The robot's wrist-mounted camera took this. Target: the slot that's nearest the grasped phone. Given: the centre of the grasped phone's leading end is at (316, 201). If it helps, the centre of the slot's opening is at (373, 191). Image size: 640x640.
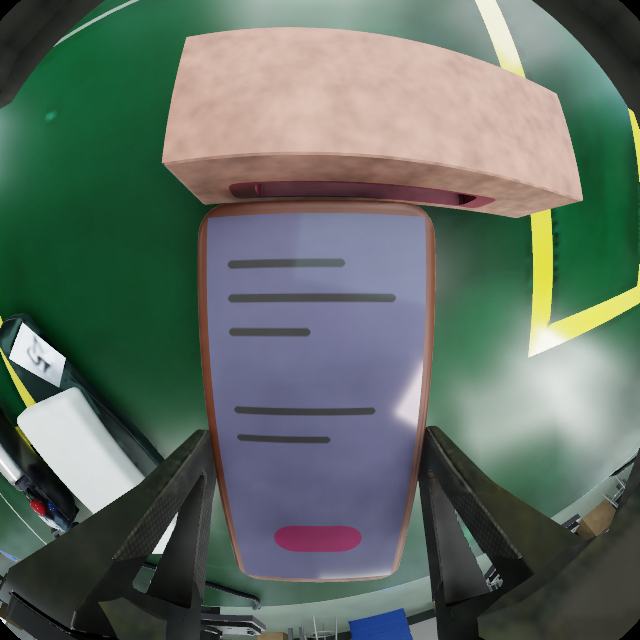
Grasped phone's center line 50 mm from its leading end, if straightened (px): (319, 362)
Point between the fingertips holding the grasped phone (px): (316, 442)
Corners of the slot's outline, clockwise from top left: (253, 183), (480, 197), (461, 205), (257, 196)

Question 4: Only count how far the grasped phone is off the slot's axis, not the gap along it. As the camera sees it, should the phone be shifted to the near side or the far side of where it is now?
the far side

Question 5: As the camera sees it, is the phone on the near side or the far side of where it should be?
the near side
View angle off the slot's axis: 71.7°
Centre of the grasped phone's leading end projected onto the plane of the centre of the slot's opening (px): (315, 183)

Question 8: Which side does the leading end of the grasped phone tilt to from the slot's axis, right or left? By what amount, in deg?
Right, 1.2°
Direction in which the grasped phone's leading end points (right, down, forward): [0.00, -0.99, -0.11]

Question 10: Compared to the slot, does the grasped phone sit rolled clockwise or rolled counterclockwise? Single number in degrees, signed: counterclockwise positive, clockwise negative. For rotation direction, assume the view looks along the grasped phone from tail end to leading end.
5.6
